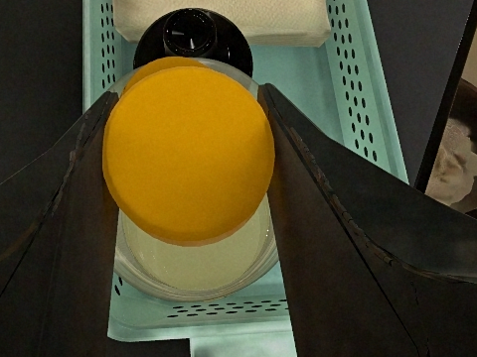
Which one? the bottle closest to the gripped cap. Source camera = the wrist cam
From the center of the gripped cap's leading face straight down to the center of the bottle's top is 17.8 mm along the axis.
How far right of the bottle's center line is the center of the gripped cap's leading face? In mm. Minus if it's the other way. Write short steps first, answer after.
Bottom at (189,162), bottle at (174,107)
Gap along the axis ≈ 17.8 mm
Pushed straight on, it lands at (192,178)
Its miss has a component of 17.0 px right
Scale that way ≈ 4.16 px/mm
Offset = 17.0 / 4.16 = 4.1 mm
Answer: +4.1
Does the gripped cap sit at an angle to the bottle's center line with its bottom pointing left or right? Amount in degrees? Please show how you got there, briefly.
Bottom at (189,162)
10 mm back along its center line: (187,152)
If it were straight, that would be at (187,152)
The difference has a component of 0.1 px right
At about 5.16 px/mm, that's 0.1 / 5.16 = 0.0 mm
Its top leans asin(0.0 / 10) = 0° that way
Answer: 0°
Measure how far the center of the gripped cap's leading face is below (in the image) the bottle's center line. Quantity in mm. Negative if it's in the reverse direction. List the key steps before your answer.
Bottom at (189,162), bottle at (174,107)
Gap along the axis ≈ 17.8 mm
Pushed straight on, it lands at (192,178)
Its miss has a component of 71.2 px down in the image
Scale that way ≈ 4.16 px/mm
Offset = 71.2 / 4.16 = 17.1 mm
Answer: +17.1
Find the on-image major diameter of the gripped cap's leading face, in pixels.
160
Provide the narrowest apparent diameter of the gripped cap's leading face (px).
157
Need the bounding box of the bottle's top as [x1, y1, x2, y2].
[119, 55, 229, 163]
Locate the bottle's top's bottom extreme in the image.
(174,163)
